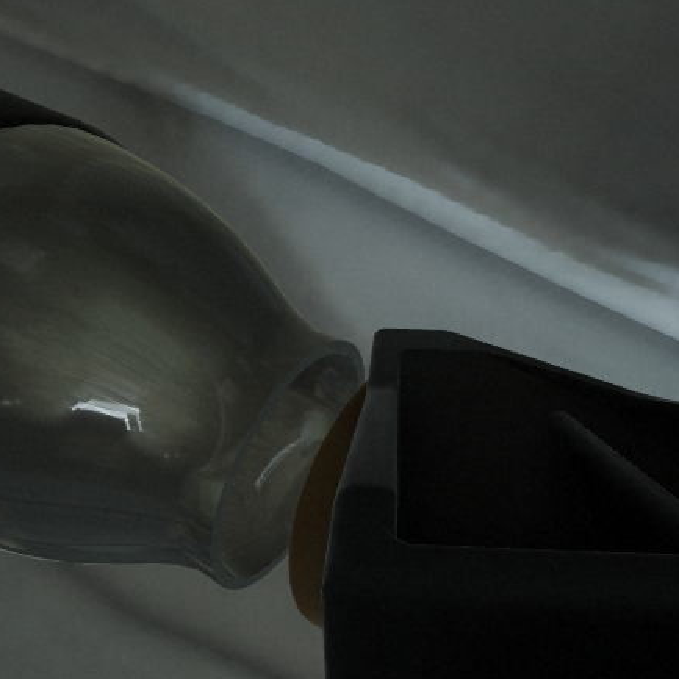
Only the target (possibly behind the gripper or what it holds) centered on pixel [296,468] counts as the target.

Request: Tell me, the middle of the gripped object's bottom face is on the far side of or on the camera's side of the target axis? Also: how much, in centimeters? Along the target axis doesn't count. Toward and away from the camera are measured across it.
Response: 1.9 cm to the far side
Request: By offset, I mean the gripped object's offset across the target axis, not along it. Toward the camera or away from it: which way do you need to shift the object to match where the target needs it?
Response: Toward
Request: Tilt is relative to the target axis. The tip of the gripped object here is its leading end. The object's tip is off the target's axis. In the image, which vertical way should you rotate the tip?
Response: Up
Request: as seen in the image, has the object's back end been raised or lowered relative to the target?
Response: it's been raised.
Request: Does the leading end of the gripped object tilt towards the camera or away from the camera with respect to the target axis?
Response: away
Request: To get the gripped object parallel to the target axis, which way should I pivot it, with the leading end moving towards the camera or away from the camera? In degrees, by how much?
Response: 12° towards
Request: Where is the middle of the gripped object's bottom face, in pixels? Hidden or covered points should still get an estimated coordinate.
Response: (381, 490)
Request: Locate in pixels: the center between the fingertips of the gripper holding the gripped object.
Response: (409, 462)
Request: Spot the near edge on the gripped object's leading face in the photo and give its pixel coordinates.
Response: (311, 454)
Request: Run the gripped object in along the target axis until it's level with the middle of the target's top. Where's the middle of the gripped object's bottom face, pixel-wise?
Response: (338, 468)
